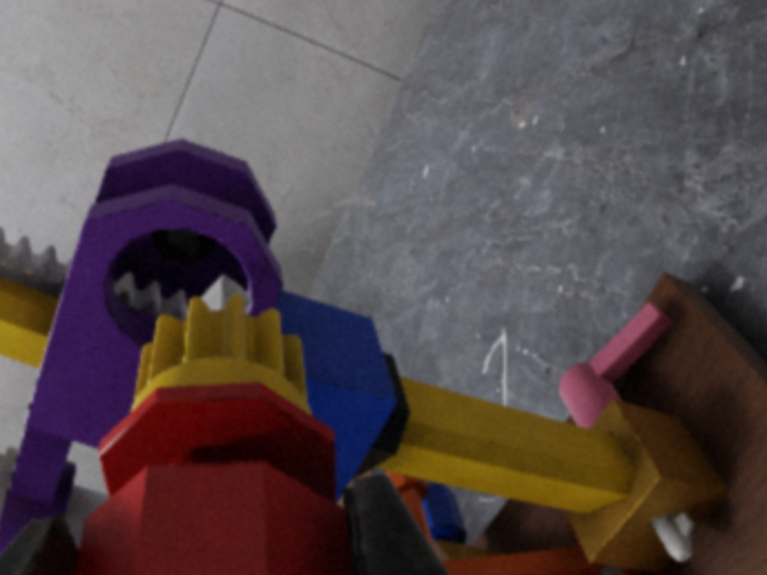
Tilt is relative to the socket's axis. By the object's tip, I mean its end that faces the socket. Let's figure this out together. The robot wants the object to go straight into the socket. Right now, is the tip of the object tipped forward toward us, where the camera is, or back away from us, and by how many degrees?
Forward toward us, 3 degrees.

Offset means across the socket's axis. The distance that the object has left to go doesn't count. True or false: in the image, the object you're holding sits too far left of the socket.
False

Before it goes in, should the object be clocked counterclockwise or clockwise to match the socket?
counterclockwise

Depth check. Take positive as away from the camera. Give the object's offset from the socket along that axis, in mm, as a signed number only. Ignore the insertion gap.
-4.8

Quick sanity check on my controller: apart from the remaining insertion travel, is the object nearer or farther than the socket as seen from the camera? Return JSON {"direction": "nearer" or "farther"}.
{"direction": "nearer"}
